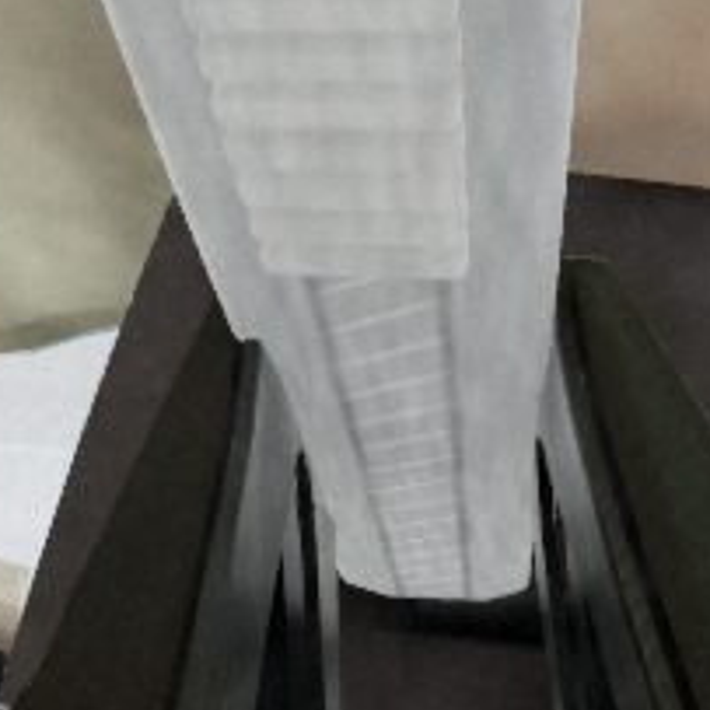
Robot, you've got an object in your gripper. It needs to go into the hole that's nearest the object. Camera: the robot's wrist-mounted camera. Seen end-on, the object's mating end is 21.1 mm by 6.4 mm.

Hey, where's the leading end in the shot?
(437, 575)
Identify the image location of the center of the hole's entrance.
(489, 610)
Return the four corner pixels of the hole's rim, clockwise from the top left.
(402, 568), (586, 592), (579, 651), (391, 626)
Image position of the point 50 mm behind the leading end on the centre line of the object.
(407, 375)
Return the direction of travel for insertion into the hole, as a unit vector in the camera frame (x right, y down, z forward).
[0.00, 0.52, 0.85]
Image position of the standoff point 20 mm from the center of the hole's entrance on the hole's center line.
(486, 545)
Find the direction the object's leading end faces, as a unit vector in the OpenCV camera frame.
[-0.01, 0.47, 0.89]
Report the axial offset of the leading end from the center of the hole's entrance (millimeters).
2.5 mm
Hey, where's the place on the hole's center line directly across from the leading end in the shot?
(489, 603)
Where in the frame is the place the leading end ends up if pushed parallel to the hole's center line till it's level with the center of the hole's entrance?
(438, 582)
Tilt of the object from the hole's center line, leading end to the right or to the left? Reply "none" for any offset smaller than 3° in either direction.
none
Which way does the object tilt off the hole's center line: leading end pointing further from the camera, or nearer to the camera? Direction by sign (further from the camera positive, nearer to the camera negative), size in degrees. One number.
4
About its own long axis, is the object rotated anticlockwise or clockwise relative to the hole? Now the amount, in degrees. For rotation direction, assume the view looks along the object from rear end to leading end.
anticlockwise, 6°
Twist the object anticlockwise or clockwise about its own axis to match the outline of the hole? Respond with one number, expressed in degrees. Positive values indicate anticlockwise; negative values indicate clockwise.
-6
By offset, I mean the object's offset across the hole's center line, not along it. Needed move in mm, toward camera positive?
4.1 mm
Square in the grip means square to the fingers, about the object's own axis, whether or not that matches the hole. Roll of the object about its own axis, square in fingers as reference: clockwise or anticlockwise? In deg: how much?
clockwise, 8°
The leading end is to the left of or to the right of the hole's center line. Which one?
left
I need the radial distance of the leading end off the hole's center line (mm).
6.9 mm
